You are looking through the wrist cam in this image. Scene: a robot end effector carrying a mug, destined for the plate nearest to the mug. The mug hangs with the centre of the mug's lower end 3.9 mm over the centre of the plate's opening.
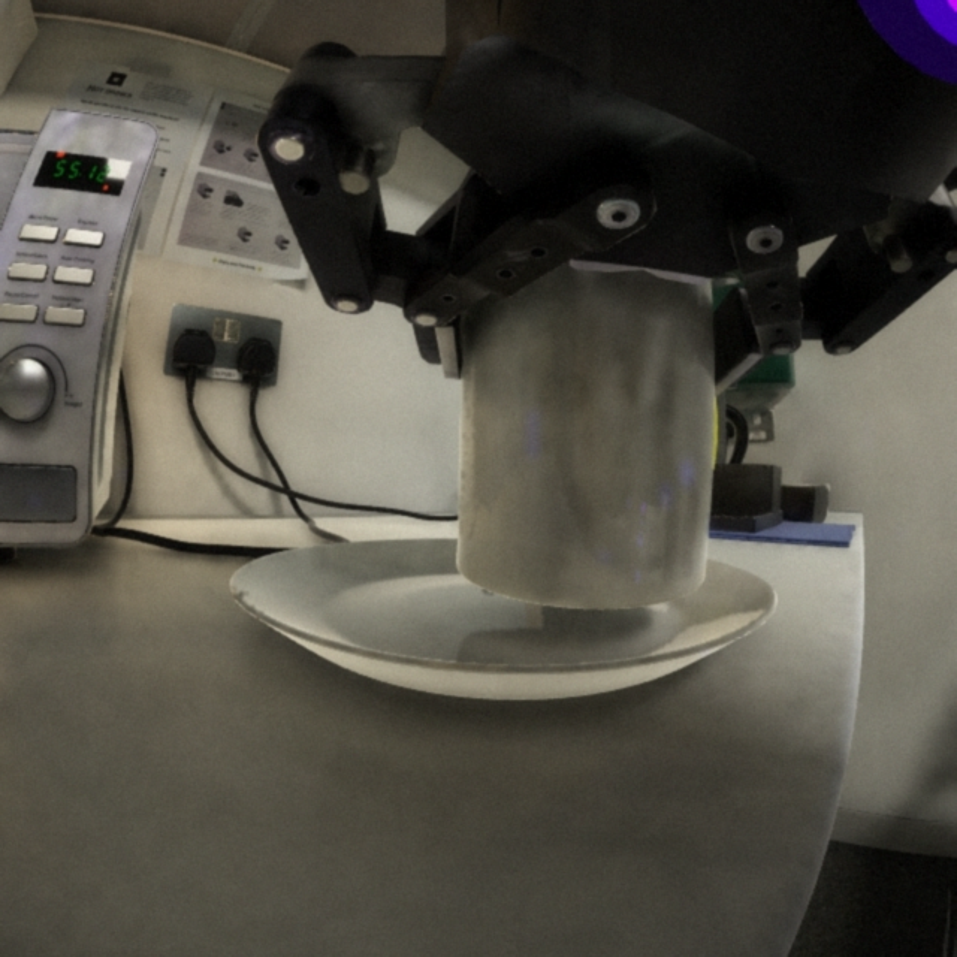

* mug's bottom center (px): [580, 567]
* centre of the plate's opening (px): [504, 569]
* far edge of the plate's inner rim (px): [518, 540]
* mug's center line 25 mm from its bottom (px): [585, 492]
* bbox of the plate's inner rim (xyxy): [239, 538, 767, 662]
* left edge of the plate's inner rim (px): [281, 553]
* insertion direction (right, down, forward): [-0.03, 1.00, -0.01]
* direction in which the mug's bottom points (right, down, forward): [-0.02, 1.00, 0.08]
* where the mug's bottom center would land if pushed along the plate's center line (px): [580, 579]
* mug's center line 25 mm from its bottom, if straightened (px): [583, 492]
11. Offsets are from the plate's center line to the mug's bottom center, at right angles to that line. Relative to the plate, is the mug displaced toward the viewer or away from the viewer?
Toward the viewer
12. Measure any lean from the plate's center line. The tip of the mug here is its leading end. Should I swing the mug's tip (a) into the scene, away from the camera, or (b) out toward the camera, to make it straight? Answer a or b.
b
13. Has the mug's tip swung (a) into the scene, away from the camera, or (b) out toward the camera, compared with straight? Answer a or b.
a
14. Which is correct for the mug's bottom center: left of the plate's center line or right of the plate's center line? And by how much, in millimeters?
right, 26.4 mm
